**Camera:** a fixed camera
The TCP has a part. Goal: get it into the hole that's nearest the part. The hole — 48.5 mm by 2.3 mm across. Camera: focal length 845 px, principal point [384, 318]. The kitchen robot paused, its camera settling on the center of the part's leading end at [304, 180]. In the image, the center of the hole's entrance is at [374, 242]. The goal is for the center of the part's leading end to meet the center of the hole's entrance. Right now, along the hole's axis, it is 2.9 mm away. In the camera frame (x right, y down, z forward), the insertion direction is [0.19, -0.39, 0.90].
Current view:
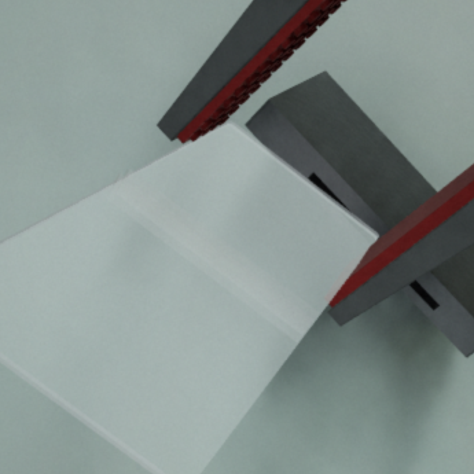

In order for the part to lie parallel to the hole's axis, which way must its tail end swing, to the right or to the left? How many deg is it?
right, 2.9°
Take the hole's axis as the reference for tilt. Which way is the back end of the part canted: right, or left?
It's canted left.
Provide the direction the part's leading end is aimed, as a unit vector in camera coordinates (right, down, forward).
[0.24, -0.42, 0.88]
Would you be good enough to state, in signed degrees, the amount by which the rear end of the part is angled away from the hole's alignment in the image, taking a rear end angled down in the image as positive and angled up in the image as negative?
+1.9°
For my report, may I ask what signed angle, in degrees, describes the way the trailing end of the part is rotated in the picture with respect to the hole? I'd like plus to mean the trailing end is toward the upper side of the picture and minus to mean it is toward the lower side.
-1.9°
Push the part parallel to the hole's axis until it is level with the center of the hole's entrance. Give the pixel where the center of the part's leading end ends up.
[307, 177]
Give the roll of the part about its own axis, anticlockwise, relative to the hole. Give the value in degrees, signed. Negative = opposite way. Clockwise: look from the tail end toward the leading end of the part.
10.0
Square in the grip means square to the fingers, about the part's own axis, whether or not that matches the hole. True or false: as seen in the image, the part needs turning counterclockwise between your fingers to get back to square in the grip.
False
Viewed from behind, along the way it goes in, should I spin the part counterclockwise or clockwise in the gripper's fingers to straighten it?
clockwise
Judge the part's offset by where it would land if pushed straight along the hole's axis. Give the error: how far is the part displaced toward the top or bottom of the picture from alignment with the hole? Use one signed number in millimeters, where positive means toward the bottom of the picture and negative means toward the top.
-17 mm
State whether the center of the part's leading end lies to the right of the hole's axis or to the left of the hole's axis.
left
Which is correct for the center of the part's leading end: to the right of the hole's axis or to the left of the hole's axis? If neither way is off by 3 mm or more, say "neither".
left
